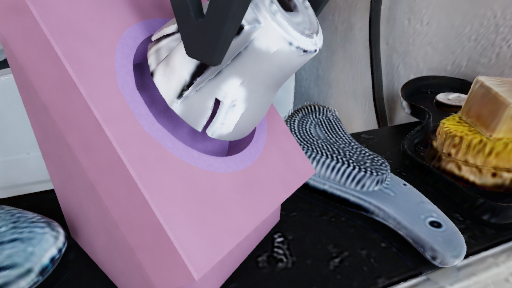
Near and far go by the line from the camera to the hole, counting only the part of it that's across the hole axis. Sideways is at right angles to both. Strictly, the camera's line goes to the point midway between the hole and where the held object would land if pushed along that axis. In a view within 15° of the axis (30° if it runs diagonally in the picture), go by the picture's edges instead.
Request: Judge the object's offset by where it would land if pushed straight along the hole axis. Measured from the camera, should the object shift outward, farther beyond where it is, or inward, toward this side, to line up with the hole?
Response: Inward

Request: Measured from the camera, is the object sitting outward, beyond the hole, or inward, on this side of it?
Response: Outward

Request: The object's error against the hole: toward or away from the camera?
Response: Away

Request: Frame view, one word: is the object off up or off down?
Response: up

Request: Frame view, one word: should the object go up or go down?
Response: down
